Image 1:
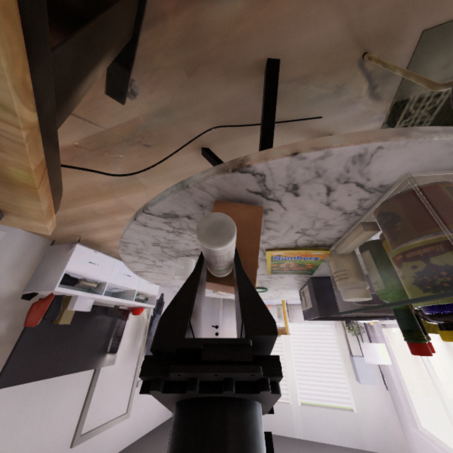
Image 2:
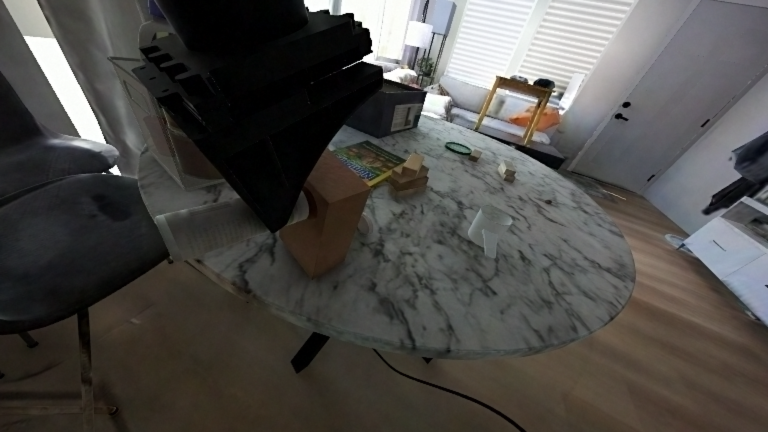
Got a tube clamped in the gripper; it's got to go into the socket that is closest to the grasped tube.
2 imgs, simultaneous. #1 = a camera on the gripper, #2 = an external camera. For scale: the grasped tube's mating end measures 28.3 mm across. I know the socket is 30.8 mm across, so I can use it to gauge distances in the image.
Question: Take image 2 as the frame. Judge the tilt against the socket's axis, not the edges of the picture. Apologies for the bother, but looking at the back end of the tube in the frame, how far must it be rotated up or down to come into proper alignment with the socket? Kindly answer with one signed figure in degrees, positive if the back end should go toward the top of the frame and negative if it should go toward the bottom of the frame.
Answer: -2°

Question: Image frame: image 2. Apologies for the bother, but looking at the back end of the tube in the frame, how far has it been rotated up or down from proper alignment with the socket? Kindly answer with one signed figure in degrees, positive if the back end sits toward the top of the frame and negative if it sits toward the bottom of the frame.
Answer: +2°

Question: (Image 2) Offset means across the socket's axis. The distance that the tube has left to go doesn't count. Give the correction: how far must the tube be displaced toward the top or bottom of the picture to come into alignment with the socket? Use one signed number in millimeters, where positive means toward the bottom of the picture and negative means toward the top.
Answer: +2.5 mm

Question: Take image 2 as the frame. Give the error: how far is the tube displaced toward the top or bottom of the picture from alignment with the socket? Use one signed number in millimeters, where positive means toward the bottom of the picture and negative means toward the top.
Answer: -2.5 mm
